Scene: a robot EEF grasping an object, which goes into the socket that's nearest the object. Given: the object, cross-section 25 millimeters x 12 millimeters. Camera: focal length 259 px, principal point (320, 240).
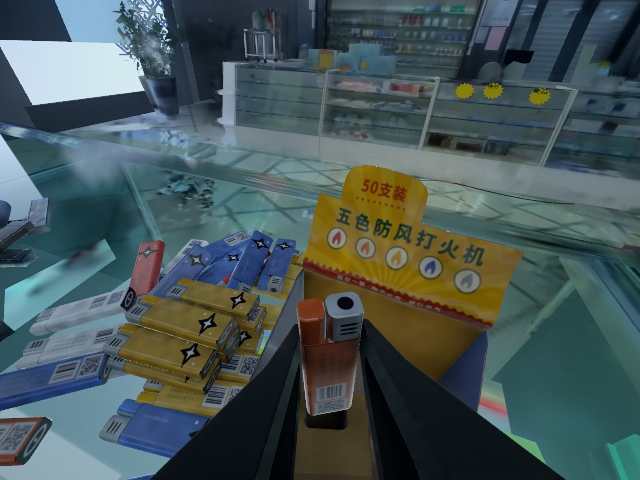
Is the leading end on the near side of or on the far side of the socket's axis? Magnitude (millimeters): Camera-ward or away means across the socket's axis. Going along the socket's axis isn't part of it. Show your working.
Leading end at (328, 400), socket at (326, 416)
Gap along the axis ≈ 21.4 mm
Pushed straight in, it lands at (326, 415)
Its miss has a component of 0.5 px to the far side
Scale that way ≈ 1.86 px/mm
Offset = 0.5 / 1.86 = 0.3 mm
Answer: 0.3 mm to the far side

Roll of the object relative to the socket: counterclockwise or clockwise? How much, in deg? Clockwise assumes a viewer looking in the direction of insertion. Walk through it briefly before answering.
Across its leading end, its midline runs from (306, 404) to (350, 396)
Matched to the socket, that would run from (306, 400) to (351, 401)
So it's rolled about 11° counterclockwise
Answer: 11° counterclockwise

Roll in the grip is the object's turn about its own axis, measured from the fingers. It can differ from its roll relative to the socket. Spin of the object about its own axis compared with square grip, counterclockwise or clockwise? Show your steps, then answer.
Across its leading end, its midline runs from (306, 404) to (350, 396)
Square in the fingers, that would run from (306, 401) to (350, 400)
So it's rolled about 9° counterclockwise
Answer: Counterclockwise

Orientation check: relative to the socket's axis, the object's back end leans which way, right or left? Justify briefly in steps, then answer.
Leading end at (328, 400)
50 mm back along its center line: (329, 352)
If it were straight, that would be at (336, 352)
The difference has a component of 7.0 px left
At about 2.27 px/mm, that's 7.0 / 2.27 = 3.1 mm
Its back end leans asin(3.1 / 50) = 4° that way, so its leading end points right
Answer: Left
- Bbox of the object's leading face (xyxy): [305, 385, 353, 417]
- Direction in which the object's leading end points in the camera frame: [0.02, 0.80, 0.60]
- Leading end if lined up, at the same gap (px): (328, 401)
